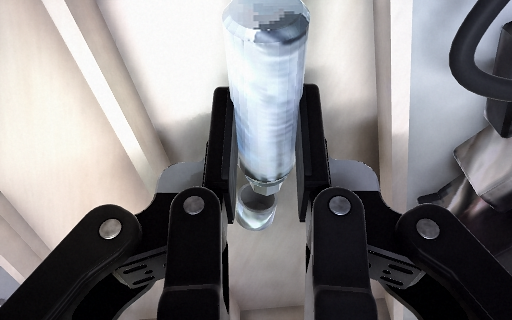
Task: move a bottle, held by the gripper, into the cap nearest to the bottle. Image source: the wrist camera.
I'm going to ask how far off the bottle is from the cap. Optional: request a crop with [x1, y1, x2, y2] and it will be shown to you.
[210, 80, 390, 260]
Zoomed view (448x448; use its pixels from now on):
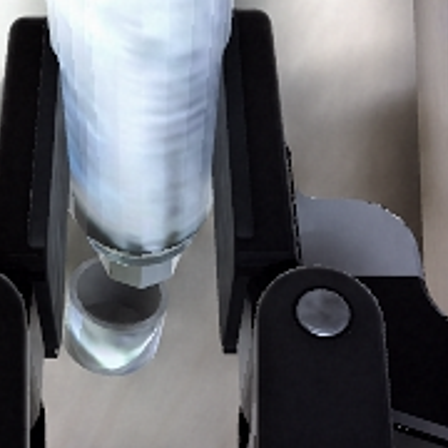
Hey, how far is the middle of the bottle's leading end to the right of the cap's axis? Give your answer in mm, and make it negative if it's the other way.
2.1
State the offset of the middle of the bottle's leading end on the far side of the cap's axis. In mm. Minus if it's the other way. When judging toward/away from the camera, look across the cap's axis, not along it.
-3.0
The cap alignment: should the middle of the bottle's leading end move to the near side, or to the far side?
Far side
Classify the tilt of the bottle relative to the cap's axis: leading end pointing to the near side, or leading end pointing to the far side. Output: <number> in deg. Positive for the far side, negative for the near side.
12.5
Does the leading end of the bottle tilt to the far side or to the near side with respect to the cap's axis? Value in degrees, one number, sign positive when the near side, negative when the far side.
-12.5
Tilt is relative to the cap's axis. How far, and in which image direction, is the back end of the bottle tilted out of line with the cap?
6.7° to the left
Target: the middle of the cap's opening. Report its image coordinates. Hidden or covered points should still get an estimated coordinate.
[118, 291]
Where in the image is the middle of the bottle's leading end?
[139, 252]
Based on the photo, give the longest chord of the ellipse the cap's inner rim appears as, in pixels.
86 px
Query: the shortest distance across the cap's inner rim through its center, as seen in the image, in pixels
64 px
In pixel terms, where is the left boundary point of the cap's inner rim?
[76, 282]
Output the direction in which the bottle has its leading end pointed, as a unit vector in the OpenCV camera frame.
[0.02, 0.59, 0.81]
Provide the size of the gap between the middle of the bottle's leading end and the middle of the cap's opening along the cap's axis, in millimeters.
13.4 mm
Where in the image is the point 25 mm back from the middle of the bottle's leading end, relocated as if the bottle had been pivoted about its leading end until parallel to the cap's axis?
[165, 132]
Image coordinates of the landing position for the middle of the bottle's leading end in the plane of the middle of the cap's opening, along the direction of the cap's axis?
[128, 307]
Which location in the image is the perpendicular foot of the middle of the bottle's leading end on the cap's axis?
[129, 237]
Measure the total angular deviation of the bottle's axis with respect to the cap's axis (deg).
14.2 degrees
